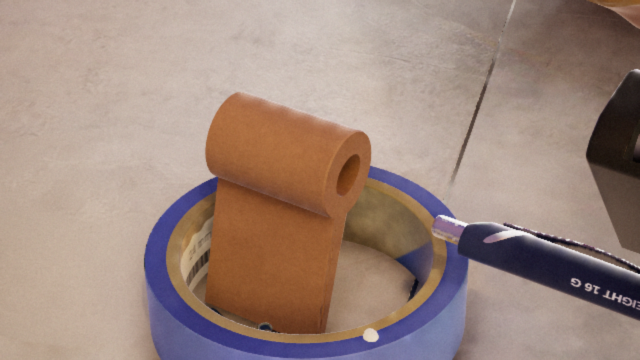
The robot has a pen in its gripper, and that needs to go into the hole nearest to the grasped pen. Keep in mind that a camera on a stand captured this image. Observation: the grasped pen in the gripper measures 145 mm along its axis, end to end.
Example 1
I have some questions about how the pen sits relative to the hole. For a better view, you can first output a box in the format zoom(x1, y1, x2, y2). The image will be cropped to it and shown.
zoom(270, 30, 600, 360)
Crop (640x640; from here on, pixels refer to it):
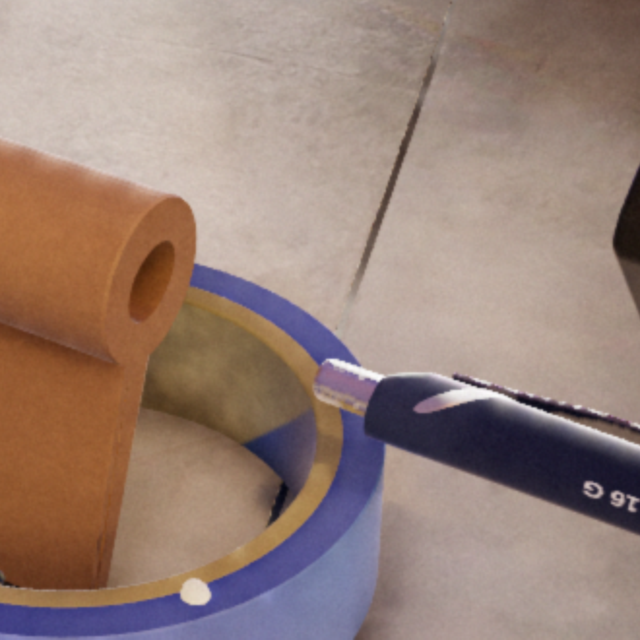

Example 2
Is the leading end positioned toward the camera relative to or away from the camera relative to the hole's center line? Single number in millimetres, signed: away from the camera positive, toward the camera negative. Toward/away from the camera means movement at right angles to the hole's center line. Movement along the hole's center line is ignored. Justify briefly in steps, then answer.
Leading end at (319, 376), hole at (152, 281)
Gap along the axis ≈ 28.9 mm
Pushed straight in, it lands at (144, 314)
Its miss has a component of 4.2 px away from the camera
Scale that way ≈ 2.89 px/mm
Offset = 4.2 / 2.89 = 1.5 mm
So: 1.5

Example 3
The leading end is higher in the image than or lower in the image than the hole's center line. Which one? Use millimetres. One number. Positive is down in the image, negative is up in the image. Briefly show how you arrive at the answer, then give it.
Leading end at (319, 376), hole at (152, 281)
Gap along the axis ≈ 28.9 mm
Pushed straight in, it lands at (144, 314)
Its miss has a component of 33.7 px down in the image
Scale that way ≈ 6.85 px/mm
Offset = 33.7 / 6.85 = 4.9 mm
So: 4.9

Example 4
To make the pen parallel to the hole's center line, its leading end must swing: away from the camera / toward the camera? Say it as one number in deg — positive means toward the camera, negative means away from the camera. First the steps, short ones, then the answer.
If it were straight, the pen would be seen about 69° from end-on
It's seen about 69° from end-on
Its rear end leans 69 - 69 = 0°
So: 0
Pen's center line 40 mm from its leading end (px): (579, 470)
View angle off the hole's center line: 65°
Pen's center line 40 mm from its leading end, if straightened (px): (578, 468)
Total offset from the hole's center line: 5.1 mm
